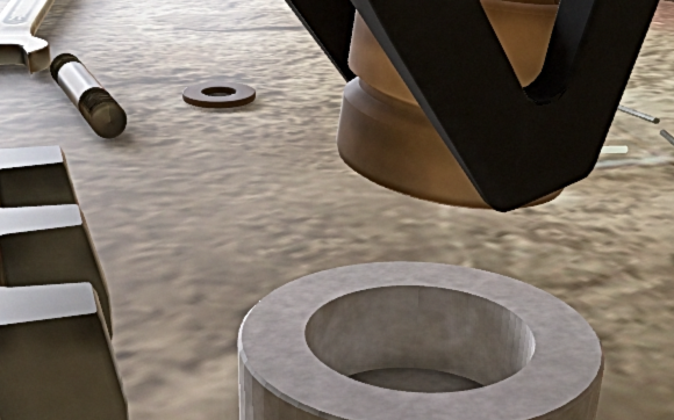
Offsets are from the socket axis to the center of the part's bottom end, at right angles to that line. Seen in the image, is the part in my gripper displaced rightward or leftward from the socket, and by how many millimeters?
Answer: Rightward, 2.6 mm

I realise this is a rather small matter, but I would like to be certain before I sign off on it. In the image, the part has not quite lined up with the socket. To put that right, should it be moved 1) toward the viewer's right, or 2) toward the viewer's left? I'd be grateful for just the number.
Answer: 2

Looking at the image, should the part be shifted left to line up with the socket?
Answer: Yes

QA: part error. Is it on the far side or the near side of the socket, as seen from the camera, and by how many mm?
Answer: Far side, 4.6 mm

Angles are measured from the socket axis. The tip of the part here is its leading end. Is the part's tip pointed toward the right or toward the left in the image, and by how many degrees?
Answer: Toward the left, 7°

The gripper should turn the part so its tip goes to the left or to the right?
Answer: So the tip goes to the right.

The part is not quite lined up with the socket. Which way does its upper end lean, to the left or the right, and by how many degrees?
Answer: To the right, 7°
